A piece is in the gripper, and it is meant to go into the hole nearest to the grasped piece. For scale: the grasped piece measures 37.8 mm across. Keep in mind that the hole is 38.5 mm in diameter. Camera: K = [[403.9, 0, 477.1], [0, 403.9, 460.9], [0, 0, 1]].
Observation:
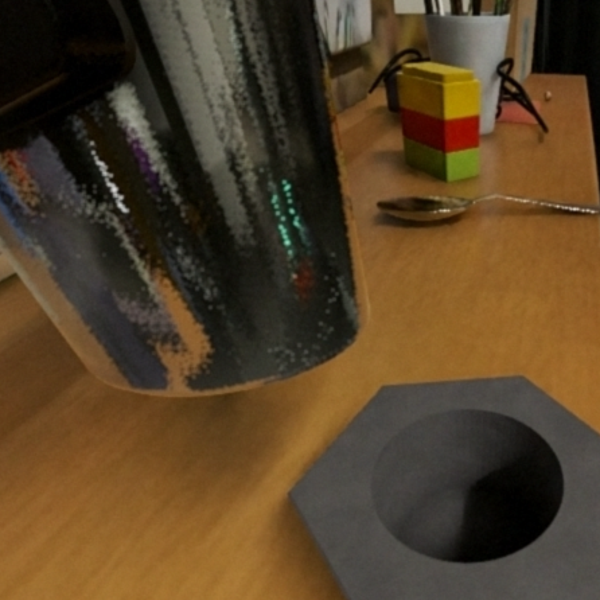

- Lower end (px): x=243, y=329
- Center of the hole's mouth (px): x=467, y=474
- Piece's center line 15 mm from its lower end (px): x=197, y=214
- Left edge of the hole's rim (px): x=371, y=499
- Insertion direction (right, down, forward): [-0.01, 0.64, 0.76]
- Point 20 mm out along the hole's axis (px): x=466, y=398
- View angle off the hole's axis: 38°
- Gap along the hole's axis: 3.0 cm
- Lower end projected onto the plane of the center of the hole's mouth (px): x=306, y=458
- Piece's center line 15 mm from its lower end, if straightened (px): x=190, y=219
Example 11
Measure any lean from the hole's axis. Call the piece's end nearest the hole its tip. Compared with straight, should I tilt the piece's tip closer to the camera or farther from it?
Farther from the camera.
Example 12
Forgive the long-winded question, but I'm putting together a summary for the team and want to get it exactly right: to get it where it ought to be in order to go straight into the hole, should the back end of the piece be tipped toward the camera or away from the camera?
Toward
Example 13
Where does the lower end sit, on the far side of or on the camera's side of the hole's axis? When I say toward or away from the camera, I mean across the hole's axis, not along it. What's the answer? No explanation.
Far side
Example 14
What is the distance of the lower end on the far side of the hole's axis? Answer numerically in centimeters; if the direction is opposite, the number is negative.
1.5
